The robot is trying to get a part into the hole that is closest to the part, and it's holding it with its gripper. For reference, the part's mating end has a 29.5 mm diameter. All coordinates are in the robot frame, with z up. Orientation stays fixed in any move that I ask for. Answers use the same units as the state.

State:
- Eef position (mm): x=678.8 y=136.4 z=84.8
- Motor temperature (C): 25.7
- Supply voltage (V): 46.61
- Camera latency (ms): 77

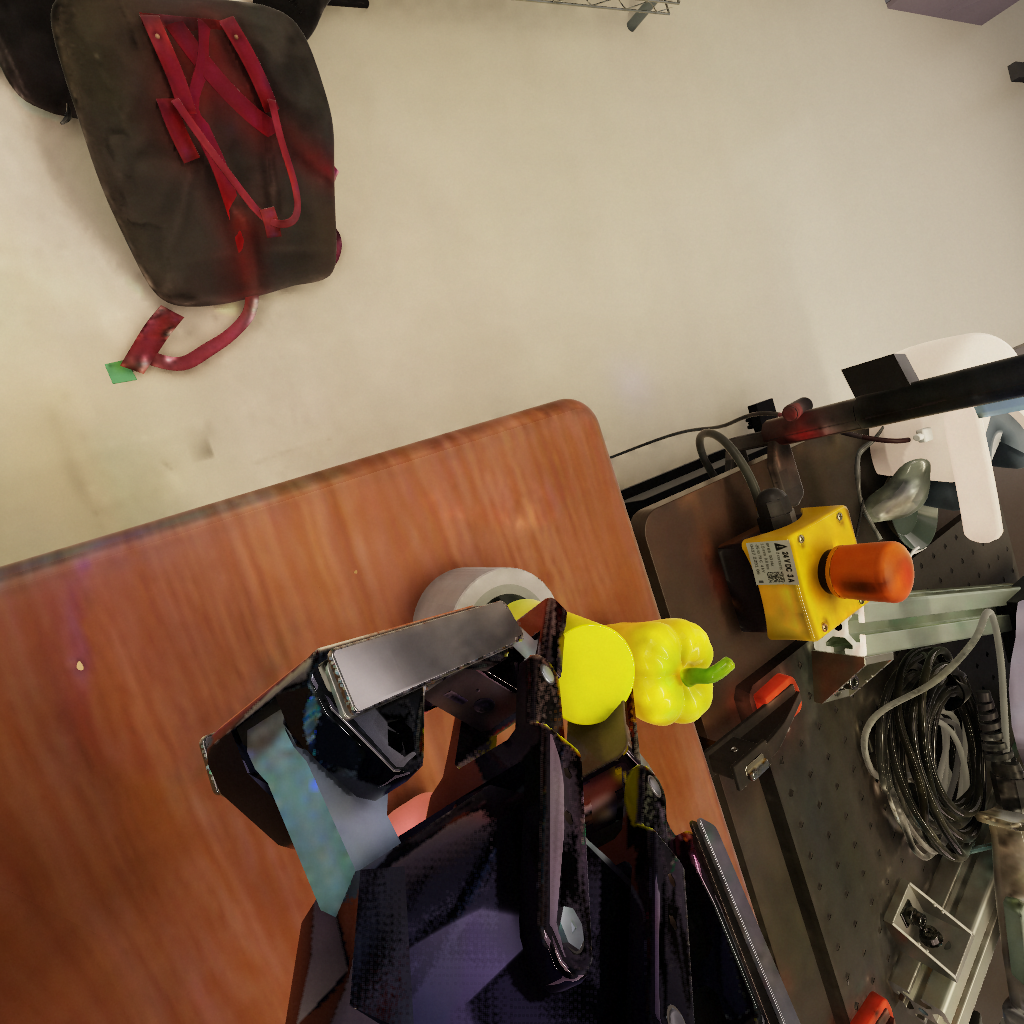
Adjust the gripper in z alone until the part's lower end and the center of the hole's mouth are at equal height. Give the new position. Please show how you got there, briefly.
Now at x=678.8 y=136.4 z=84.8
Move by x=0.0 y=0.0 z=-7.6
x: 678.8 + 0.0 = 678.8
y: 136.4 + 0.0 = 136.4
z: 84.8 - 7.6 = 77.2
So: x=678.8 y=136.4 z=77.2
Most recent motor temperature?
25.7 C
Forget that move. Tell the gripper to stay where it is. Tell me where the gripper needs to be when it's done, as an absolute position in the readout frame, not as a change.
x=678.8 y=136.4 z=84.8
